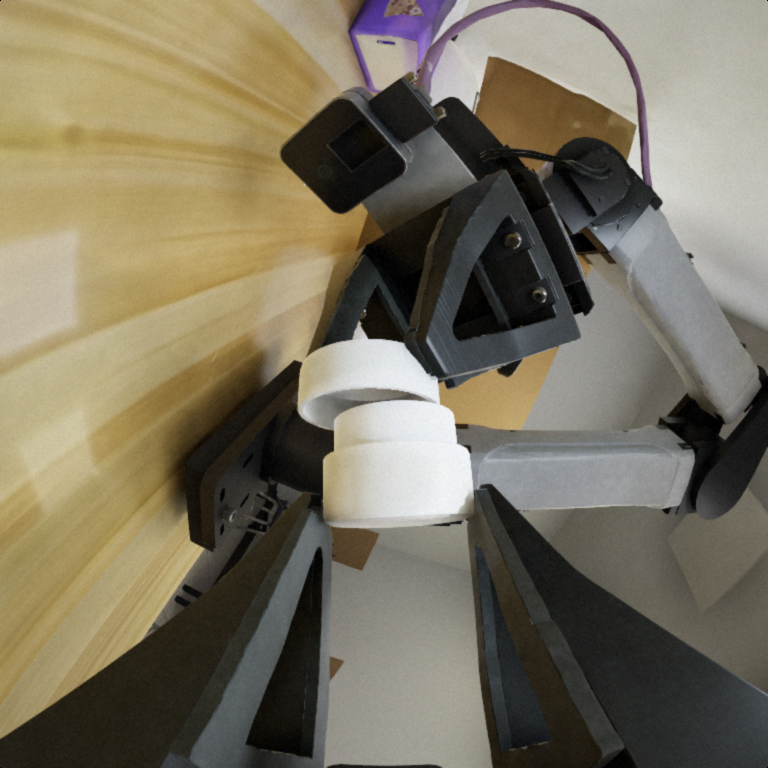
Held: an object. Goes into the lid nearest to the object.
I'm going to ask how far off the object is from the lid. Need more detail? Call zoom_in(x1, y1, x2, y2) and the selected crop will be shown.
zoom_in(160, 330, 510, 680)
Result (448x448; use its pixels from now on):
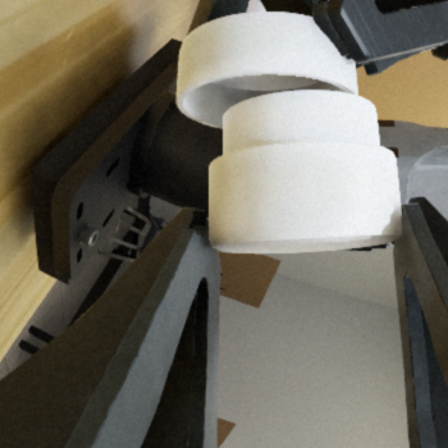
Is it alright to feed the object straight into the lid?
Not yet. Shift the object 6.0 mm left and 2.5 mm to the near side. Then slide it straight in.
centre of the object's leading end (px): (299, 118)
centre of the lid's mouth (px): (267, 107)
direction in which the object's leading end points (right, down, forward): [-0.05, -0.91, 0.41]
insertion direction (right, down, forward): [-0.03, -0.92, 0.40]
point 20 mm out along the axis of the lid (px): (269, 216)
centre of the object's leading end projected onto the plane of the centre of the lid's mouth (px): (299, 111)
